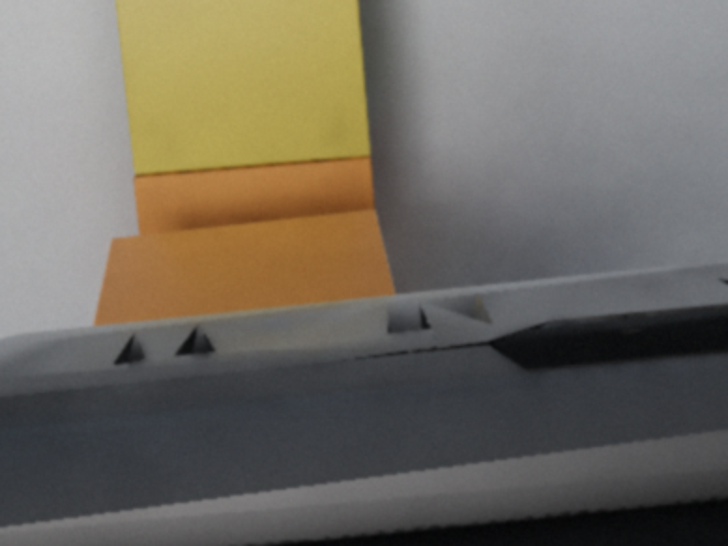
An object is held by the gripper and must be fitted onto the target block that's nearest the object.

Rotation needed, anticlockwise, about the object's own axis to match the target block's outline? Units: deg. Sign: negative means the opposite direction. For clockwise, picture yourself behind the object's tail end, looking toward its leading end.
-1
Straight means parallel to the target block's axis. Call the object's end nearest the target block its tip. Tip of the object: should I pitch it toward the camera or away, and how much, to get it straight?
Away, 9°
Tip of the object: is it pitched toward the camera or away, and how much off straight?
Toward, 9°
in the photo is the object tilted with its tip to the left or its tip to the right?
left
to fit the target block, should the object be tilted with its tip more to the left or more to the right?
right
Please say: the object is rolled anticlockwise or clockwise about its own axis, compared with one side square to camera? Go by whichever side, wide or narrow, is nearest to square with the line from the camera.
Anticlockwise
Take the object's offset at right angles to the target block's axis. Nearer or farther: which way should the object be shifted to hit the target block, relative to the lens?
Nearer
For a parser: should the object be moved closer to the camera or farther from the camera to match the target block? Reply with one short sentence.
It should be moved closer to the camera.
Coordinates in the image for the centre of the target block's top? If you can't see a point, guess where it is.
(262, 283)
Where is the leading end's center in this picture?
(258, 341)
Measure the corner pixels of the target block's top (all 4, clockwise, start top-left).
(131, 176), (371, 156), (390, 388), (156, 405)
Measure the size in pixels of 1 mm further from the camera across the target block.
5.7
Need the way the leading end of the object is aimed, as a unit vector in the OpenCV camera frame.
[-0.02, -0.33, 0.94]
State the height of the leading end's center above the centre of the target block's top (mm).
21.9 mm
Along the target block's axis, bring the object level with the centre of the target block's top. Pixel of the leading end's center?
(264, 301)
